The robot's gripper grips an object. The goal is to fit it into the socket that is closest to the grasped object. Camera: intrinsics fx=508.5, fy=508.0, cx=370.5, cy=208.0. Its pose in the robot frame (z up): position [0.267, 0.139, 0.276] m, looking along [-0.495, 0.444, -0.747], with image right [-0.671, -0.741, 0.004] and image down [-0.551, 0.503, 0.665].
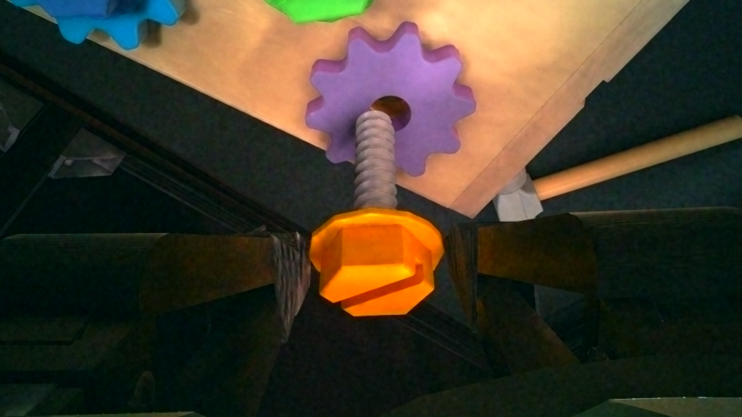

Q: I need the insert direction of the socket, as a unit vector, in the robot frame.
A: [0.00, 0.00, -1.00]

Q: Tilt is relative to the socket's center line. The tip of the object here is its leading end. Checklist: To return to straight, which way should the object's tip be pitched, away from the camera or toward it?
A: The tip should be pitched 10° away from the camera.

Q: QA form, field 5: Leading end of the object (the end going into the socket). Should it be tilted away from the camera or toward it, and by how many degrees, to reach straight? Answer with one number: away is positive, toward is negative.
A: 10°

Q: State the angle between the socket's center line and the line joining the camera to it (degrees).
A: 31

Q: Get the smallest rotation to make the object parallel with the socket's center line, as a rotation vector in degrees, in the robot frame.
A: [7, 7, 0]

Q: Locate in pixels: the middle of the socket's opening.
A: (389,114)

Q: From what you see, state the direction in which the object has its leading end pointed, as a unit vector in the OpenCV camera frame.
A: [0.00, -0.78, 0.62]

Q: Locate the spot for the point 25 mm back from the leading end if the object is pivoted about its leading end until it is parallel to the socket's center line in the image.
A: (374,171)

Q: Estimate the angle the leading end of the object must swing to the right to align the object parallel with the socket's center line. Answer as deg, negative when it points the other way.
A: -1

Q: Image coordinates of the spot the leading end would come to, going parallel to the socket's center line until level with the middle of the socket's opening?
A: (373,115)

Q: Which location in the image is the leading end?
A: (373,122)

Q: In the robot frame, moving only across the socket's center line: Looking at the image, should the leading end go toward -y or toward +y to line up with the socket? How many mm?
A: 3.8 mm -y

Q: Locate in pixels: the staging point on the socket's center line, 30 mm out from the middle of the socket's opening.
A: (393,173)

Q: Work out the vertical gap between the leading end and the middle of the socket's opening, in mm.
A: 4.3

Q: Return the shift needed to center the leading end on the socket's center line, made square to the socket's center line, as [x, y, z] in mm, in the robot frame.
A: [-3.4, -3.8, 0.0]
